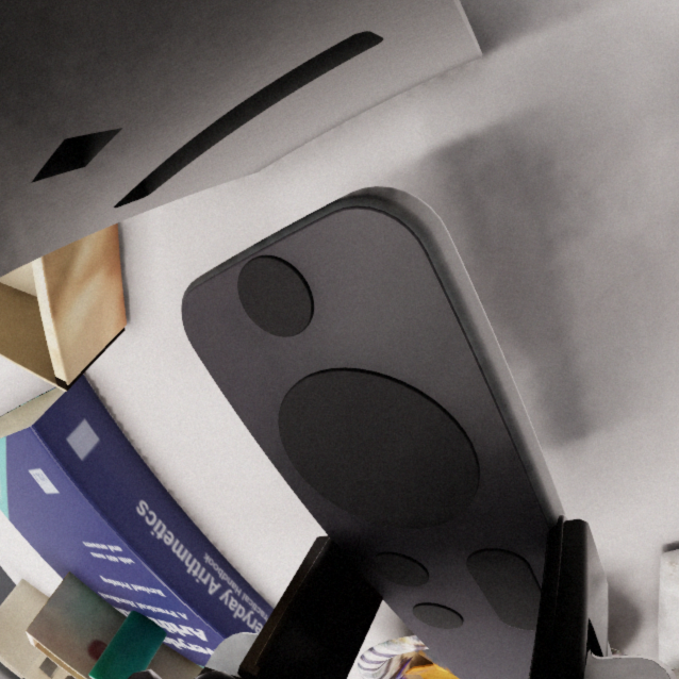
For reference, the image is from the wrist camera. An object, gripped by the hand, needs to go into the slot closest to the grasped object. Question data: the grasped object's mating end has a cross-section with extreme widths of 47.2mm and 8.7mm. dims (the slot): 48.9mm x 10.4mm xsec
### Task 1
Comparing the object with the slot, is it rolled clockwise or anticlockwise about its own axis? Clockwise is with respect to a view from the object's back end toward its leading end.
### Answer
anticlockwise

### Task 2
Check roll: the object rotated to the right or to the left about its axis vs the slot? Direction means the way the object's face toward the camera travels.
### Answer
left

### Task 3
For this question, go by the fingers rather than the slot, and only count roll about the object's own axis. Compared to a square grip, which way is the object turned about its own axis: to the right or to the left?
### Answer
left

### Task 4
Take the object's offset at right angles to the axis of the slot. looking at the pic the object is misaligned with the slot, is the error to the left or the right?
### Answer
to the left

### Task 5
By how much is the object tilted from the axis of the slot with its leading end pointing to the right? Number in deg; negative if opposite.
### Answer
-1

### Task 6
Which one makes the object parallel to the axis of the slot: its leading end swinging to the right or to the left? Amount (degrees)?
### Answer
right, 1 deg

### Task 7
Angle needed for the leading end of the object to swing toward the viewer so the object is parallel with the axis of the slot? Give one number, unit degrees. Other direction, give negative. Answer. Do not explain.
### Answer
1
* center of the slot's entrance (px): (226, 126)
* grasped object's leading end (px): (263, 238)
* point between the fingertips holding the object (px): (460, 552)
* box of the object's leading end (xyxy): [172, 174, 384, 293]
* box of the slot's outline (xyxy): [118, 32, 382, 207]
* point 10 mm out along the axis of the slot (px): (257, 186)
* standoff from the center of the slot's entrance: 17.0 mm
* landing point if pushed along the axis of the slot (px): (209, 134)
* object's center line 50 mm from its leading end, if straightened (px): (410, 496)
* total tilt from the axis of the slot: 1 deg
